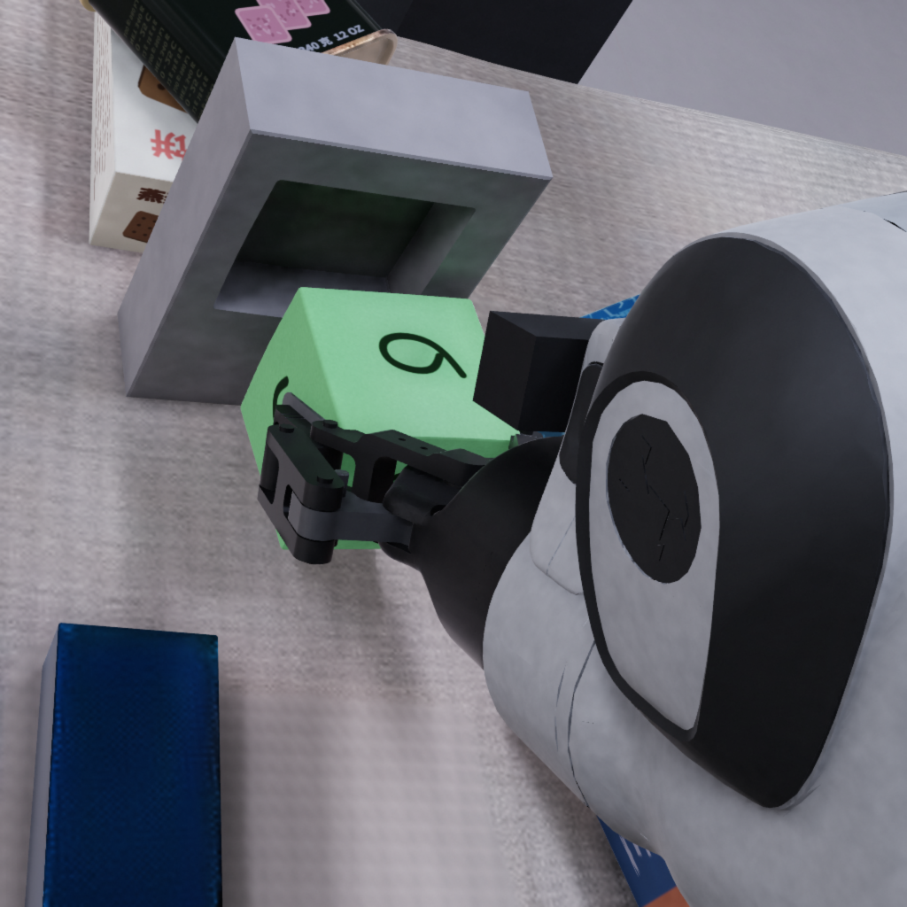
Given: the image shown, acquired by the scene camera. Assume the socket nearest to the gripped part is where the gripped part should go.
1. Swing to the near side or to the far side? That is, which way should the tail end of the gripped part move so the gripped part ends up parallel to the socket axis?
far side
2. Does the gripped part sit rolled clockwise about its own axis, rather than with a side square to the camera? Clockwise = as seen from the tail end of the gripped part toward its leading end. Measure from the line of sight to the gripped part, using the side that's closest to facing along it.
yes
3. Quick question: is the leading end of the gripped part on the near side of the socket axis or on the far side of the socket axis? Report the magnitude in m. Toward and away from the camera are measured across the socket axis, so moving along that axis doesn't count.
far side, 0.0394 m
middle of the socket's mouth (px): (341, 260)
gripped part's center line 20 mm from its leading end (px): (365, 393)
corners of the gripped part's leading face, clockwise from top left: (295, 282), (471, 297), (403, 413), (236, 406)
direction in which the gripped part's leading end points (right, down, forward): [-0.27, -0.79, 0.55]
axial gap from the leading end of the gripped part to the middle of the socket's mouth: 0.0139 m
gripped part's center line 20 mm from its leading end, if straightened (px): (361, 396)
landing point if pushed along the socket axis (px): (347, 322)
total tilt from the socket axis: 7°
